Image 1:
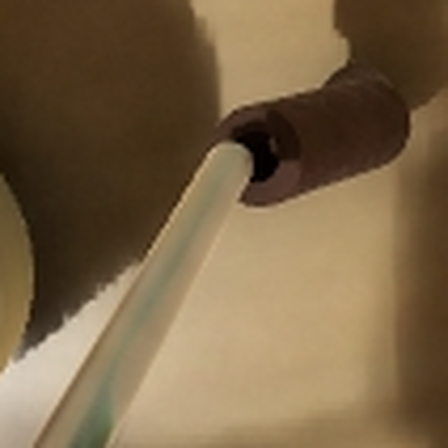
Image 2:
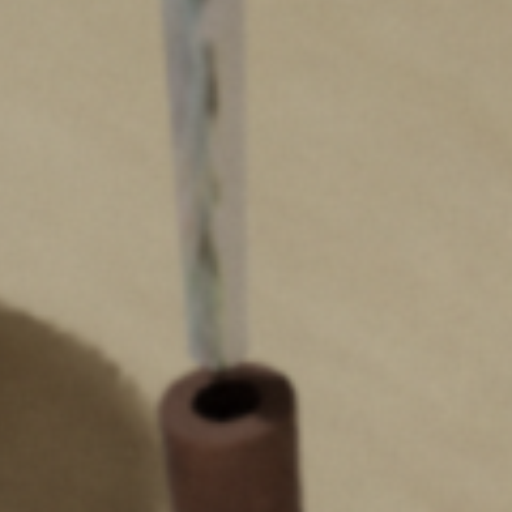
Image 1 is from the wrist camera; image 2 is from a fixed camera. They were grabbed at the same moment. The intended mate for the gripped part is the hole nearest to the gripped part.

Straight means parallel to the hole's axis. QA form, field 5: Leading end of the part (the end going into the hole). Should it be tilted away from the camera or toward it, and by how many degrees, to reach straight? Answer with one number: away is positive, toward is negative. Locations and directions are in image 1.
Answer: -12°
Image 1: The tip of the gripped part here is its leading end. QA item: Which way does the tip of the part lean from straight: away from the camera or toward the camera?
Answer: The tip leans 12° away from the camera.
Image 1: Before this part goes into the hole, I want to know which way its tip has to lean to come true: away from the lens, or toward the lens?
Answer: Toward the lens
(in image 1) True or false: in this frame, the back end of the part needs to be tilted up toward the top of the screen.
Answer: True
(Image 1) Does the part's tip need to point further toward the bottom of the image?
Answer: Yes
